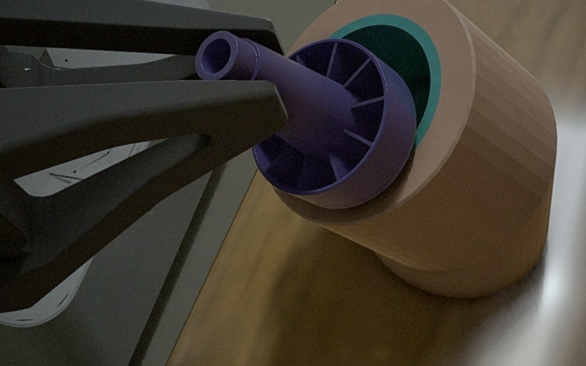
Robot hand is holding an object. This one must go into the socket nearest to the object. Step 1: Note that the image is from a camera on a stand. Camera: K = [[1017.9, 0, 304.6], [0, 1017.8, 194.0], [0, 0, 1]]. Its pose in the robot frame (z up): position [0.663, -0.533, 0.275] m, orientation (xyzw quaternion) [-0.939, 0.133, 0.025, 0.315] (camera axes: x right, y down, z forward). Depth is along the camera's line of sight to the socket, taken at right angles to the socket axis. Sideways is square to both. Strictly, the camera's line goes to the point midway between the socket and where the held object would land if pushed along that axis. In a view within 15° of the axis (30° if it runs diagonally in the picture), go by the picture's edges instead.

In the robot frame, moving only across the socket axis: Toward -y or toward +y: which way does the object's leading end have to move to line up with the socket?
+y
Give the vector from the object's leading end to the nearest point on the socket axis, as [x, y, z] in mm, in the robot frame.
[3.1, 9.2, 2.7]
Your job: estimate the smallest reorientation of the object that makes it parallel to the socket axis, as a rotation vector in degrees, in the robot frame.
[-3, -2, -2]
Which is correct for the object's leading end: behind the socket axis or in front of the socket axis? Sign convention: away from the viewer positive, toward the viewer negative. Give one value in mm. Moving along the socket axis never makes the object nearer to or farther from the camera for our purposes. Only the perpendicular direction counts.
-6
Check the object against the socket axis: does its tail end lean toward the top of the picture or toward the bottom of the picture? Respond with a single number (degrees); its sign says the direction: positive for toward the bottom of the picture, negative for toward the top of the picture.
0
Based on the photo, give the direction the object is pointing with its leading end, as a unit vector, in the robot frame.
[0.50, 0.13, -0.86]
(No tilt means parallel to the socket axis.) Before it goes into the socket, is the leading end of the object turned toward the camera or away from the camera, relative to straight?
away
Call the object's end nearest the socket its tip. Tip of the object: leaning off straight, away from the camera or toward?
Away
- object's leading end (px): [352, 137]
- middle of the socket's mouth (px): [359, 100]
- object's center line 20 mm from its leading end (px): [303, 108]
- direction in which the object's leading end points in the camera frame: [0.56, 0.27, 0.78]
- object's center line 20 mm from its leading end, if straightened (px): [299, 105]
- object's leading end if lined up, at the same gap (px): [354, 97]
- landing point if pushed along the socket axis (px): [358, 140]
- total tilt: 4 degrees
